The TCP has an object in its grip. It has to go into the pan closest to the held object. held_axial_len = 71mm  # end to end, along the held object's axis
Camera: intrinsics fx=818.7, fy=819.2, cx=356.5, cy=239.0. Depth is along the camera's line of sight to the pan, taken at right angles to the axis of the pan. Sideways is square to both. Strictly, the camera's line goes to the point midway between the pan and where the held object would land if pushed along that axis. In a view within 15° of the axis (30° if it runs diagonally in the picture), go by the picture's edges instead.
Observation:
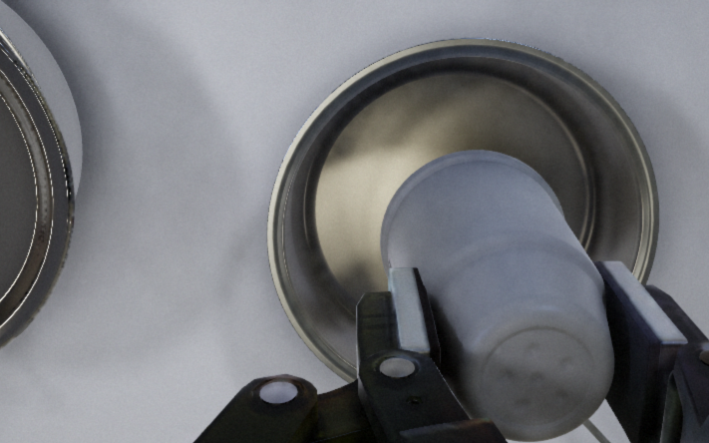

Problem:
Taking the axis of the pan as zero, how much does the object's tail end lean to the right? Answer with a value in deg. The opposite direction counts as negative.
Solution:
-1
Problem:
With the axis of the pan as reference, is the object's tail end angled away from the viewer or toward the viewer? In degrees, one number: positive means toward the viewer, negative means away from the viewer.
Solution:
-1
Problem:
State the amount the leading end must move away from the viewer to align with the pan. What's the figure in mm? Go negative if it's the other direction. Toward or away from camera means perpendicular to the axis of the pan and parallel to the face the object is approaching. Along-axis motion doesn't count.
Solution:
+0.3
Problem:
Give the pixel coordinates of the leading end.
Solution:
[470, 237]
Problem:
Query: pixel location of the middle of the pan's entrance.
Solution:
[463, 239]
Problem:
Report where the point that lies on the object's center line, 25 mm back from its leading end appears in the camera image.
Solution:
[488, 275]
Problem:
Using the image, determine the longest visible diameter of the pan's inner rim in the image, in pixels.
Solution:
373
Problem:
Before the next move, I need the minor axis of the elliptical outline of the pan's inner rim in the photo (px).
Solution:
347
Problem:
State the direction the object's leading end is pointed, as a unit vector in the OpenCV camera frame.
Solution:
[-0.03, -0.34, 0.94]
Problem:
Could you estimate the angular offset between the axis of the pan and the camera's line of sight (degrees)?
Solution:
21
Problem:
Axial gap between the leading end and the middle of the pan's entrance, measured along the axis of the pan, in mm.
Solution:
1.9 mm
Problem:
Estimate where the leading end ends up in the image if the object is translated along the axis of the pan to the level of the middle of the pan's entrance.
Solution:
[469, 235]
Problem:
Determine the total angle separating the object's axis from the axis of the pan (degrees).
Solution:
1
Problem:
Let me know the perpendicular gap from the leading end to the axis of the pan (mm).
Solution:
1.8
